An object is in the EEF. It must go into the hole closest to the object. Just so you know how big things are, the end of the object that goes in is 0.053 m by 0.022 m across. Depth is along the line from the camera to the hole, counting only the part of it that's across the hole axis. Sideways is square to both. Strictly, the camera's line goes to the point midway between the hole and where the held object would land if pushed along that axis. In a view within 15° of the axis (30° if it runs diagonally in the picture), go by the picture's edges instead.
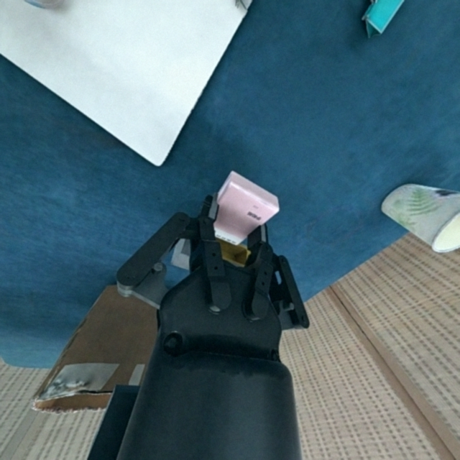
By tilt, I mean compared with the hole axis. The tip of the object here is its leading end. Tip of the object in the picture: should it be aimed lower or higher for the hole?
higher
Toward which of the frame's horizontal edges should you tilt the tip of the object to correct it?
Toward the top edge
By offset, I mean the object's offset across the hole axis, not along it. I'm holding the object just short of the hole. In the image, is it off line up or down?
up
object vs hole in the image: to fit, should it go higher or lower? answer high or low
low
